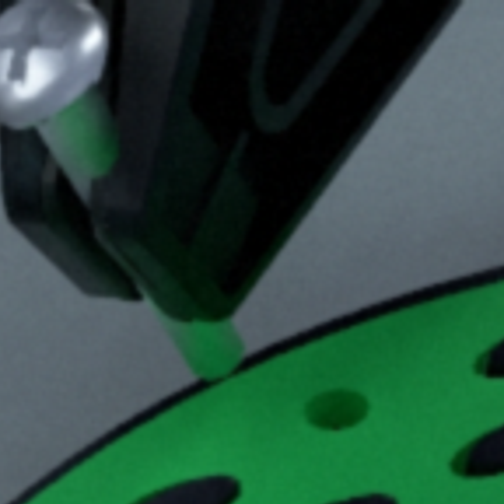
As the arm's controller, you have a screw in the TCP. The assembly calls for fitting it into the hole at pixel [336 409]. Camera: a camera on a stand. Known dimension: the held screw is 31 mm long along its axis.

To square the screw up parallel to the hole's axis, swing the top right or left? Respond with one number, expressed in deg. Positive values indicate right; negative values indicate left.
14.1
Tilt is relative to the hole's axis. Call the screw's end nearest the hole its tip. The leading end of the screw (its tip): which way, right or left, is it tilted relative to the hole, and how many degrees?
Right, 14.1°
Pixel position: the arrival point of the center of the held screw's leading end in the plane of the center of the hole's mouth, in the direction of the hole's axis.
[221, 405]
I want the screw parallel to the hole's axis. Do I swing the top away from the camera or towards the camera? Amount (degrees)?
20.4° away
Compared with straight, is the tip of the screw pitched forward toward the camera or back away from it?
The tip is pitched back away from the camera.
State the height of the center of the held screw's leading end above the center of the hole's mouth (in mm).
4.2
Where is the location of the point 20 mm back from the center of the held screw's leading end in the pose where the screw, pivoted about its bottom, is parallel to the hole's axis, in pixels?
[185, 68]
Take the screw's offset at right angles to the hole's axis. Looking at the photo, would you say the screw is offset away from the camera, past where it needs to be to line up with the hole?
Yes
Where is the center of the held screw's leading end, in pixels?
[216, 354]
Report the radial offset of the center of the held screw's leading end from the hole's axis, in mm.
7.7
